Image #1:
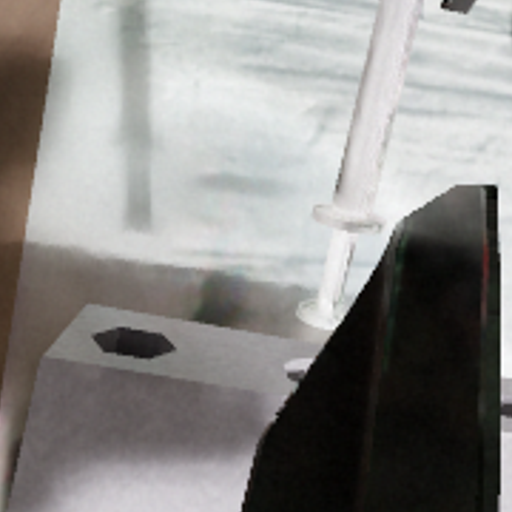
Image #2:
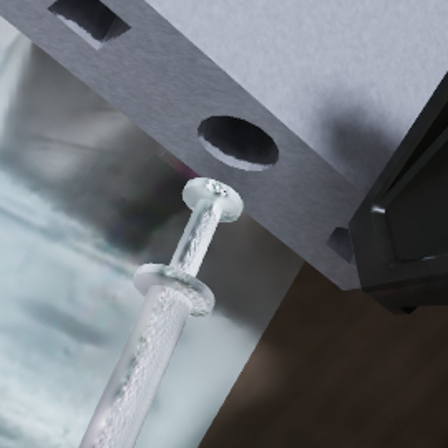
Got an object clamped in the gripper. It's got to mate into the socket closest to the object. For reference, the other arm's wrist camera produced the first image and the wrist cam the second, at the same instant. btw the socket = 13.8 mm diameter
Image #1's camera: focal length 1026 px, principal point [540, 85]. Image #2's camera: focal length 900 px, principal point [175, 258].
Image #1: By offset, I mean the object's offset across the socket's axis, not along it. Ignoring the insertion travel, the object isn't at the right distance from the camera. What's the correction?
Bring it closer to the camera.
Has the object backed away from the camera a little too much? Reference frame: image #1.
Yes
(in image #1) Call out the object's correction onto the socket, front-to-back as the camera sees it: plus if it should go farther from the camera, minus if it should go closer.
-3.4 mm
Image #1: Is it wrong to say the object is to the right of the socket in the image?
Yes
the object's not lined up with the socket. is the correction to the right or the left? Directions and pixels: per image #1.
to the right
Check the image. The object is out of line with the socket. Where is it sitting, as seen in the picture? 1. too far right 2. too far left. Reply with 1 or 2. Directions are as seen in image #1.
2
